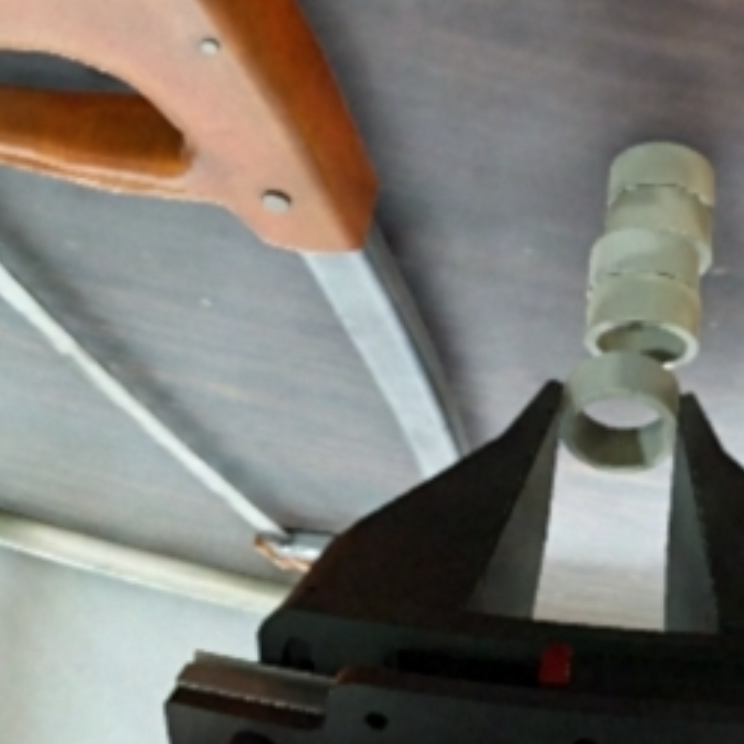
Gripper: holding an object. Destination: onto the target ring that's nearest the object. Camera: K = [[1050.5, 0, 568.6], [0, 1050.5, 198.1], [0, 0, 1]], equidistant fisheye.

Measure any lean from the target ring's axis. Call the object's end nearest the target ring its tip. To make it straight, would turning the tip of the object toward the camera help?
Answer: Yes
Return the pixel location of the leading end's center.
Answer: (623, 394)
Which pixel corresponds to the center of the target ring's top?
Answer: (641, 346)
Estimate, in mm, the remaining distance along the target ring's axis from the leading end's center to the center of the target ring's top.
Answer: 9.9 mm
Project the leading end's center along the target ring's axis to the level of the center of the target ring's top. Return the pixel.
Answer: (626, 345)
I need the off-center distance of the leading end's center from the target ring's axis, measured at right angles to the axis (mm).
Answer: 2.8
